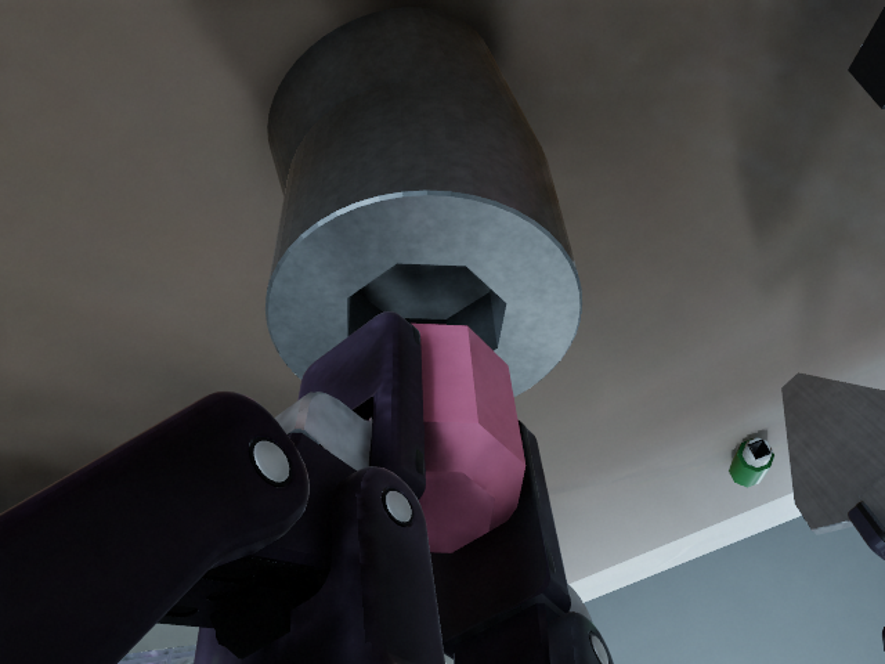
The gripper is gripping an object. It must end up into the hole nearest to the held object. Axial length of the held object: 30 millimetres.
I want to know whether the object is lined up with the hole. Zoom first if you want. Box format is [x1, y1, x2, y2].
[160, 180, 610, 630]
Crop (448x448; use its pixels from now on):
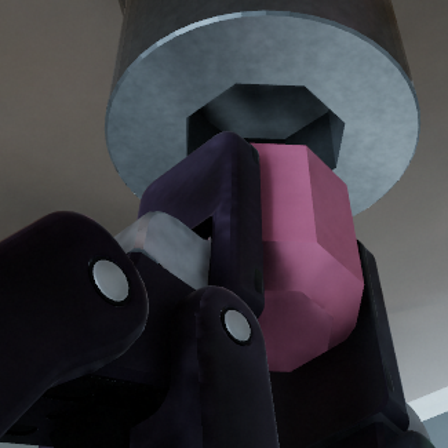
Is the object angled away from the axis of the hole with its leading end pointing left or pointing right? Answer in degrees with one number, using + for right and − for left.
0
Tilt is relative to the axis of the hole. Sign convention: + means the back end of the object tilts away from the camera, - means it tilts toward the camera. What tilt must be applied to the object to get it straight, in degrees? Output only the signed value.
+10
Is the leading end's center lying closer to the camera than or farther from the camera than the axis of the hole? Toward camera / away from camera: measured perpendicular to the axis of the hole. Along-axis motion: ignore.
Closer
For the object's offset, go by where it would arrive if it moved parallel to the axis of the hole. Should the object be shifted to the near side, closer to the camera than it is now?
No
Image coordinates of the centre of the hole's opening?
[264, 144]
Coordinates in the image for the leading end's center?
[267, 205]
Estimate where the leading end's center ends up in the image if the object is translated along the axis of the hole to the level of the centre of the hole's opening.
[263, 132]
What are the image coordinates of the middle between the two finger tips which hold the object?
[260, 222]
